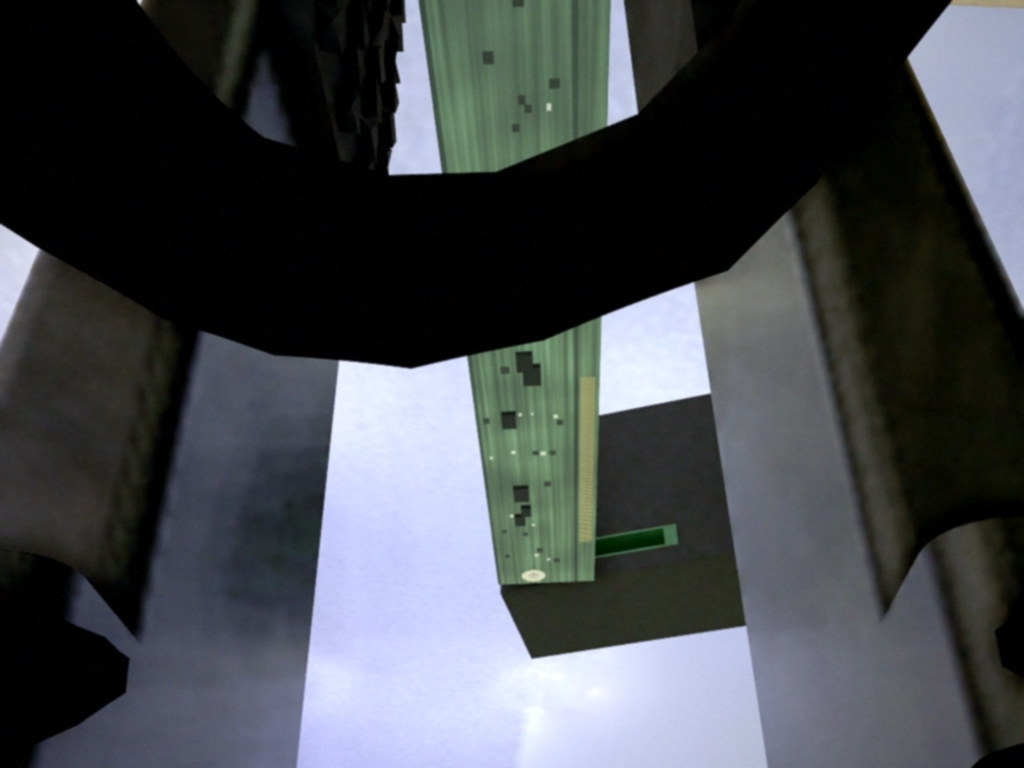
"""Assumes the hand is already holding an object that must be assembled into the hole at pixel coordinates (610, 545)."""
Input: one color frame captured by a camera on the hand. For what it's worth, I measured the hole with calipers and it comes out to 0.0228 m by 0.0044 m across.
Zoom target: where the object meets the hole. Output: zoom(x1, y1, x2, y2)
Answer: zoom(320, 240, 680, 600)
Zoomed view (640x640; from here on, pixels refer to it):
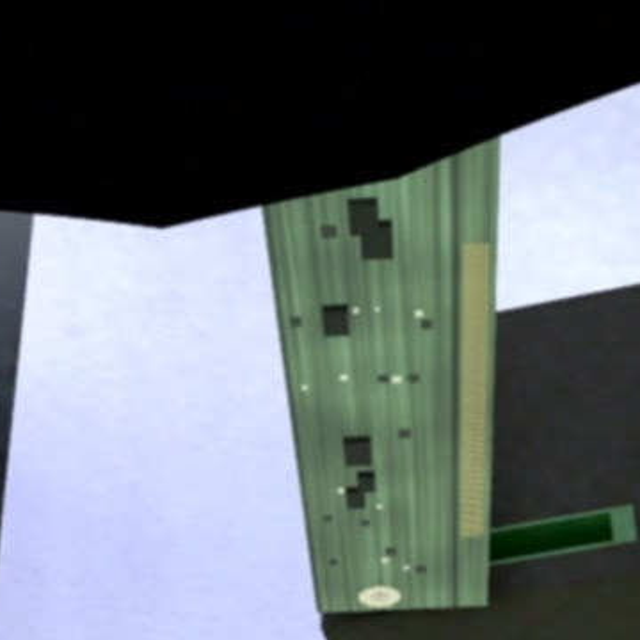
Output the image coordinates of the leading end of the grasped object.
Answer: [401, 605]
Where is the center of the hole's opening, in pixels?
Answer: [516, 542]
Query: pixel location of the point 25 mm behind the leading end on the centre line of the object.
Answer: [396, 499]
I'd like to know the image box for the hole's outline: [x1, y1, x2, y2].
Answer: [422, 511, 613, 573]
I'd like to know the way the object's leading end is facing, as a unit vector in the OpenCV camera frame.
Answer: [0.05, 0.59, 0.81]
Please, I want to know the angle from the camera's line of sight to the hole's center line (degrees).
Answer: 40 degrees
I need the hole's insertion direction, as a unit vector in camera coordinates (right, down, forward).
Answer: [0.28, 0.72, 0.64]
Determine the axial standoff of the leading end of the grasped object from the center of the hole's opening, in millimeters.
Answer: 3.6 mm
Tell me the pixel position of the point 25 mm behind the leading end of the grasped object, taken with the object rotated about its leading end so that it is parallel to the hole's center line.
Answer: [341, 464]
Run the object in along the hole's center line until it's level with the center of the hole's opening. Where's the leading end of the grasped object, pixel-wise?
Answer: [409, 623]
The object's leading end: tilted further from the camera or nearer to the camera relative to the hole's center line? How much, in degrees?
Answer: further, 15 degrees
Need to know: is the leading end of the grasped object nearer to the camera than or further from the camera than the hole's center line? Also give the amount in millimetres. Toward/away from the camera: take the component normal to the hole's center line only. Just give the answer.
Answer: nearer, 5.5 mm
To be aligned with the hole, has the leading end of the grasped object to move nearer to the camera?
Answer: no
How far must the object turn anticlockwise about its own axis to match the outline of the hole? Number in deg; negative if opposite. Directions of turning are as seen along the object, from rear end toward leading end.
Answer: 0
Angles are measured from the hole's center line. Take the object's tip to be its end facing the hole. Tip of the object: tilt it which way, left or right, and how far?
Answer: 9° to the right
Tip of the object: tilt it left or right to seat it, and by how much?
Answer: Right by 9°
